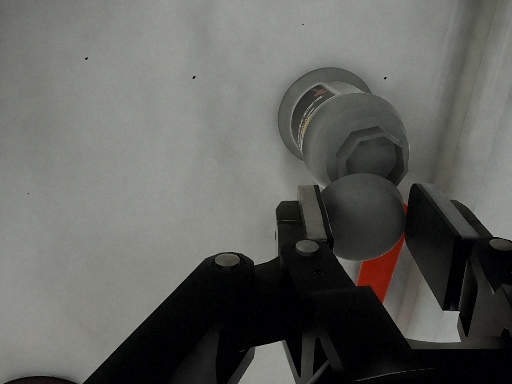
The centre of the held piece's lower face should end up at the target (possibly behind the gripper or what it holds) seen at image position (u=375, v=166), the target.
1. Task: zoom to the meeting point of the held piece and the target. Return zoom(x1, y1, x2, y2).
zoom(210, 90, 440, 320)
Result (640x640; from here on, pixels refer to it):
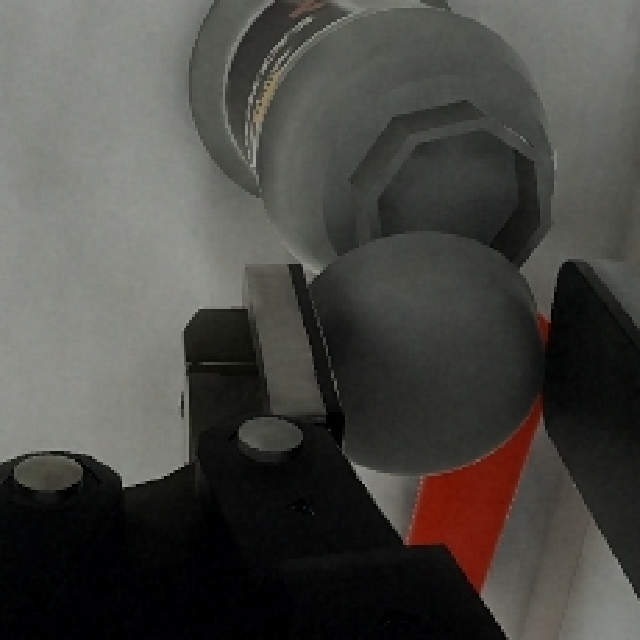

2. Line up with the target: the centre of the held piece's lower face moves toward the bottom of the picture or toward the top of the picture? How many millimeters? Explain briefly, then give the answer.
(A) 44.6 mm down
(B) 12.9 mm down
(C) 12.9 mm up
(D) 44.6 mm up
Leading end at [411, 341], target at [459, 212]
Gap along the axis ≈ 8.1 mm
Pushed straight on, it lands at [391, 314]
Its miss has a component of 99.5 px toward the bottom of the picture
Scale that way ≈ 7.72 px/mm
Offset = 99.5 / 7.72 = 12.9 mm
Final answer: C

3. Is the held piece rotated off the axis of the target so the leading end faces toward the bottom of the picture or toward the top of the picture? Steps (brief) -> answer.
Leading end at [411, 341]
10 mm back along its center line: [427, 391]
If it were straight, that would be at [437, 377]
The difference has a component of 14.7 px toward the bottom of the picture
At about 8.12 px/mm, that's 14.7 / 8.12 = 1.8 mm
Its rear end leans asin(1.8 / 10) = 10° that way, so its leading end points toward the top of the picture
Final answer: Up

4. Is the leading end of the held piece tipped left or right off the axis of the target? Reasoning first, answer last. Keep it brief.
Leading end at [411, 341]
10 mm back along its center line: [427, 391]
If it were straight, that would be at [437, 377]
The difference has a component of 8.6 px left
At about 8.71 px/mm, that's 8.6 / 8.71 = 1.0 mm
Its rear end leans asin(1.0 / 10) = 6° that way, so its leading end points right
Final answer: Right
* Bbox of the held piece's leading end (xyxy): [284, 231, 538, 440]
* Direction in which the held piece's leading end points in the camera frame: [-0.02, -0.54, 0.84]
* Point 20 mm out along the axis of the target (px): [520, 273]
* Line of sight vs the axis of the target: 27 degrees
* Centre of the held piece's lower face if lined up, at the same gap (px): [482, 235]
